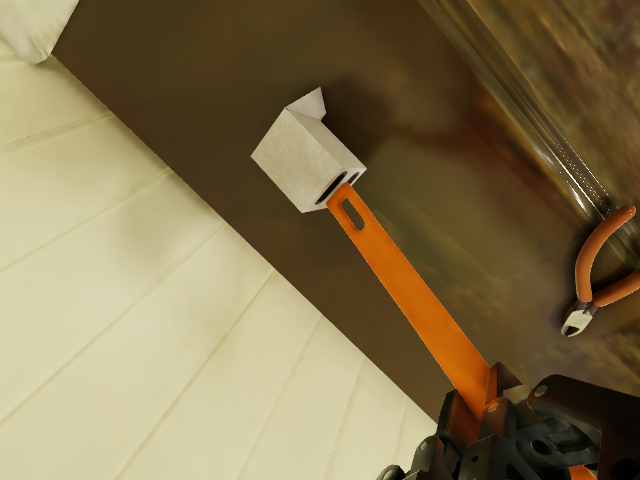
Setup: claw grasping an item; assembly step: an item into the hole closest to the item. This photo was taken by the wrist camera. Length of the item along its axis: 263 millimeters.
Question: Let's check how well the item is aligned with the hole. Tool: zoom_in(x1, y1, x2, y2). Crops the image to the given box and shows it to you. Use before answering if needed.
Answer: zoom_in(300, 170, 430, 300)
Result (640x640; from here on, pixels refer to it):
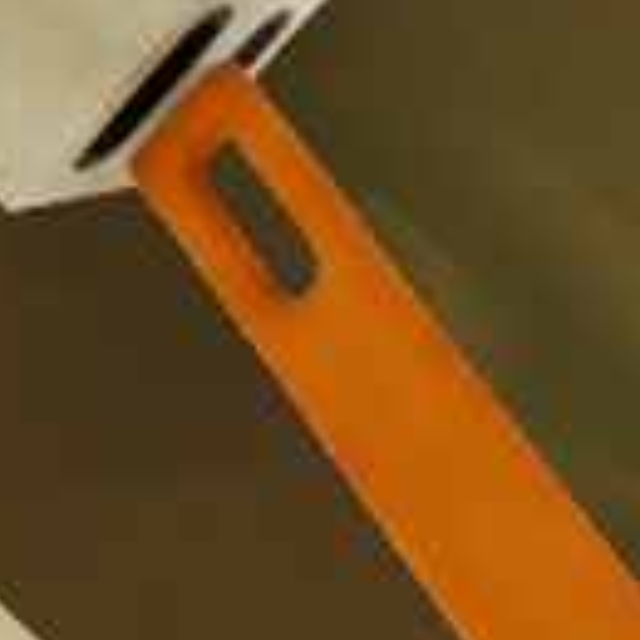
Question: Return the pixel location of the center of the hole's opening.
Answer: [153, 90]
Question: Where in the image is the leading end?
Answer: [176, 111]
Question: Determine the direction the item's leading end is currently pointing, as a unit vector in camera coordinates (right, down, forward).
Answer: [-0.48, -0.74, 0.47]
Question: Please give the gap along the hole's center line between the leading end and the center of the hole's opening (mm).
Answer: 4
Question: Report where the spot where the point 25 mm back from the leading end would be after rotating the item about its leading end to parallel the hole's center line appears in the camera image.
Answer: [304, 246]
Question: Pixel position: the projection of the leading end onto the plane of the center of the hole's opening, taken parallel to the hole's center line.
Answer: [155, 88]
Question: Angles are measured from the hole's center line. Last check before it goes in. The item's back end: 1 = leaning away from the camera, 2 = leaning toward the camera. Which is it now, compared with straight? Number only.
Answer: 2
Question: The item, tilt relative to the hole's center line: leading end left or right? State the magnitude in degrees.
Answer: 6 degrees right
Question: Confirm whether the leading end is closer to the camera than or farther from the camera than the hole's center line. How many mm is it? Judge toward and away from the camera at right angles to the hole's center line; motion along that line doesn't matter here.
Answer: Unclear from this view: somewhere between 3 mm closer and 8 mm farther. I'd look again from closer, or from another side.
